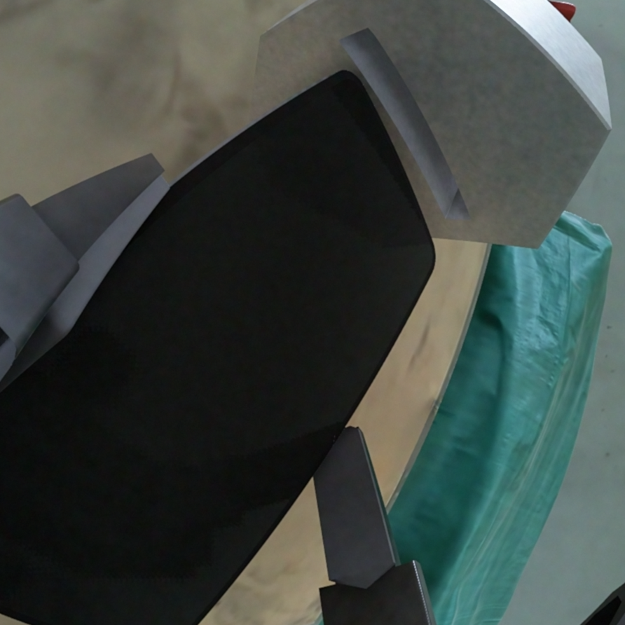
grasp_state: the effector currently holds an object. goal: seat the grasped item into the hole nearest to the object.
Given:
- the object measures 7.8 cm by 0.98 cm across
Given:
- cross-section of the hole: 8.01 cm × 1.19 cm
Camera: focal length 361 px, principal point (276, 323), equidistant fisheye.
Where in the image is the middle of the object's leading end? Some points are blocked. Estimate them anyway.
(393, 171)
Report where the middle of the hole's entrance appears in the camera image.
(418, 137)
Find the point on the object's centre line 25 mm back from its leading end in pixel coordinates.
(361, 210)
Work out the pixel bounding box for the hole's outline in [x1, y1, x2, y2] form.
[338, 27, 471, 220]
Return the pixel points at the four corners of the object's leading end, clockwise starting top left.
(334, 82), (357, 73), (437, 252), (415, 252)
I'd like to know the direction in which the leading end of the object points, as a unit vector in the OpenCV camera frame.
[0.57, -0.73, 0.38]
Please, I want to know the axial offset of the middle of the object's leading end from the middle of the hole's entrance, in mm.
9.0
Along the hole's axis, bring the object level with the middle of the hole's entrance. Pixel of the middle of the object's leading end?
(402, 155)
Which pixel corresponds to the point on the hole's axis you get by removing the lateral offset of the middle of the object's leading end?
(409, 153)
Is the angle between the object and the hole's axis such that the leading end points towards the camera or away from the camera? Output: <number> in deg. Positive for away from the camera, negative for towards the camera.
13
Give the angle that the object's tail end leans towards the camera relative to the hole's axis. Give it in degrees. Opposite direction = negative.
13
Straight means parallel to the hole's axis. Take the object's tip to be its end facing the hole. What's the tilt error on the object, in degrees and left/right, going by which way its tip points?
5° right
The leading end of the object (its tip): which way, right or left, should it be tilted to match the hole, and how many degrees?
Left, 5°
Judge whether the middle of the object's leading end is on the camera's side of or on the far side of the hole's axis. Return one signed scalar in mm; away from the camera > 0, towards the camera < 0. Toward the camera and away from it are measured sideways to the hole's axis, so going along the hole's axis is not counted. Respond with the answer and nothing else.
12.2
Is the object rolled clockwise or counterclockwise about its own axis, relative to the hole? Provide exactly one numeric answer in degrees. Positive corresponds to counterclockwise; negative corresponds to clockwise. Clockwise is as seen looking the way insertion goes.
1
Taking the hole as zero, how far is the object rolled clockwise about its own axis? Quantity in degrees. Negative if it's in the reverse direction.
-1
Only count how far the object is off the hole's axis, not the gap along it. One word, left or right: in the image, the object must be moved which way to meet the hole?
right
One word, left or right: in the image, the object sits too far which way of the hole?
left
